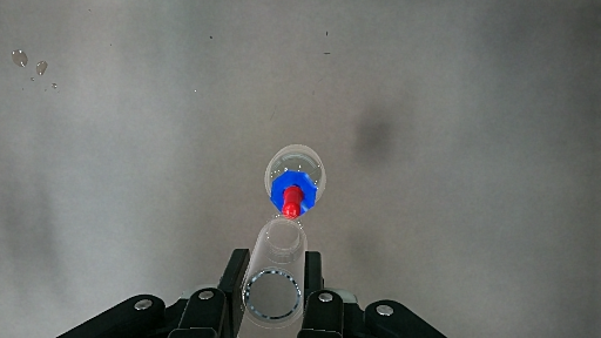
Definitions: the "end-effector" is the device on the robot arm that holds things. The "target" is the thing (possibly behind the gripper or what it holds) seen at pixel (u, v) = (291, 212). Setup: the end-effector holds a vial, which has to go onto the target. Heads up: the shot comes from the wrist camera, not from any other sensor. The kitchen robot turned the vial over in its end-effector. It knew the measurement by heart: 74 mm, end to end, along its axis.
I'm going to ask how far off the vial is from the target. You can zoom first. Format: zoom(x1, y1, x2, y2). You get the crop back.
zoom(230, 160, 350, 280)
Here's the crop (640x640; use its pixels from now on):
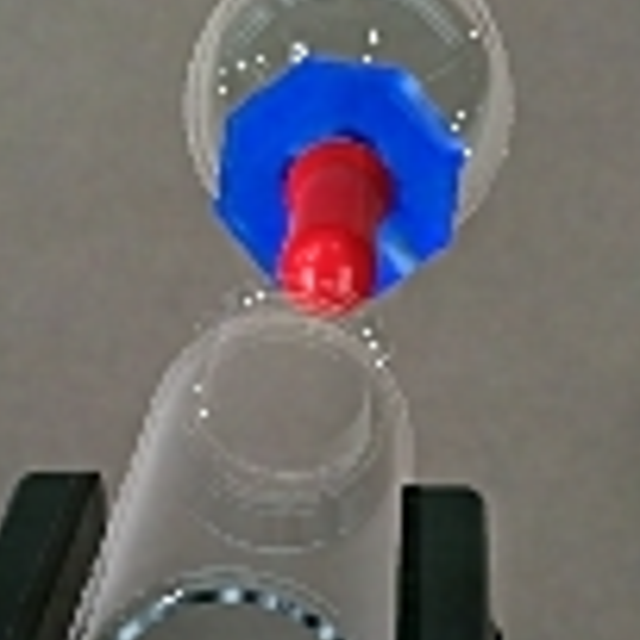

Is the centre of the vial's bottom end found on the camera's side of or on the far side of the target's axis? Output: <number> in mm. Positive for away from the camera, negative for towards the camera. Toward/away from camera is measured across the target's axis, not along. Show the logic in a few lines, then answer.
Leading end at [291, 370], target at [327, 281]
Gap along the axis ≈ 27.2 mm
Pushed straight on, it lands at [305, 291]
Its miss has a component of 13.3 px away from the camera
Scale that way ≈ 7.5 px/mm
Offset = 13.3 / 7.5 = 1.8 mm
Answer: +1.8

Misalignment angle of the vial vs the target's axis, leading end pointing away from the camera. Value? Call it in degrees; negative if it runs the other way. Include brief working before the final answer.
Leading end at [291, 370]
50 mm back along its center line: [253, 586]
If it were straight, that would be at [253, 584]
The difference has a component of 2.7 px away from the camera
At about 10.72 px/mm, that's 2.7 / 10.72 = 0.3 mm
Its tail end leans asin(0.3 / 50) = 0° that way
Answer: 0

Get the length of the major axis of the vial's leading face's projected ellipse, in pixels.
209 px

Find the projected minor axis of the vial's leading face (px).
194 px

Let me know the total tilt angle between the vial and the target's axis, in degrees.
0 degrees
